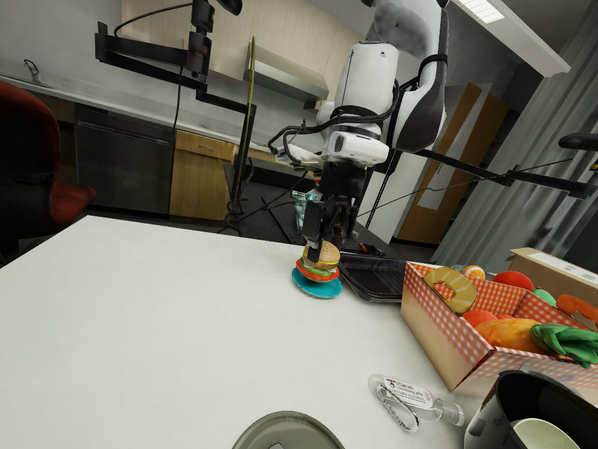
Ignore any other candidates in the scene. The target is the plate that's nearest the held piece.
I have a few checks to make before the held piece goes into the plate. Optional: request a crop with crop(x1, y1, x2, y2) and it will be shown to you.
crop(270, 220, 370, 320)
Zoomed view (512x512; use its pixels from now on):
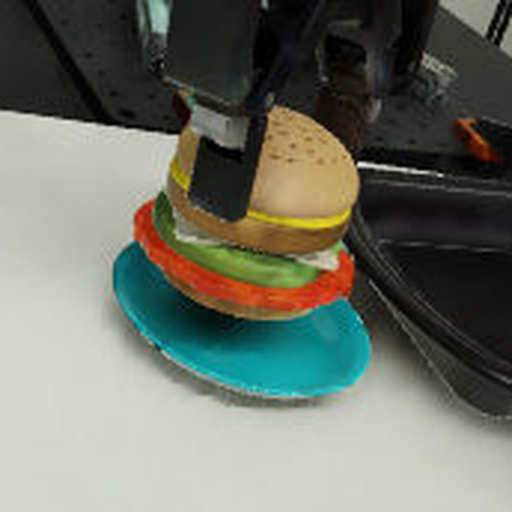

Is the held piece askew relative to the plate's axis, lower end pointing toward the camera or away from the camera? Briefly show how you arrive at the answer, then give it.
If it were straight, the held piece would be seen about 61° from end-on
It's seen about 64° from end-on
Its tail end leans 64 - 61 = 3° away from the camera, so its lower end points toward the camera
=> Toward

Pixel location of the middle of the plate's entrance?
(242, 305)

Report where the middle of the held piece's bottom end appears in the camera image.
(236, 277)

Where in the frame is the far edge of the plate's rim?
(261, 248)

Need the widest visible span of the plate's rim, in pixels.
259 px

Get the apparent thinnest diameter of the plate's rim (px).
132 px

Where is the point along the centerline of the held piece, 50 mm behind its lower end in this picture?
(269, 155)

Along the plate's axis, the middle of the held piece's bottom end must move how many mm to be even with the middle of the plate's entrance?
8.1 mm

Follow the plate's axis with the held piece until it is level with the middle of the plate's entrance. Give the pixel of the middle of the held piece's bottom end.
(230, 295)

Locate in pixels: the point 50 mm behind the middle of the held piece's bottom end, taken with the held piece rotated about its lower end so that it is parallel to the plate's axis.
(277, 160)

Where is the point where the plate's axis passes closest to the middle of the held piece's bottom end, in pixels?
(248, 286)
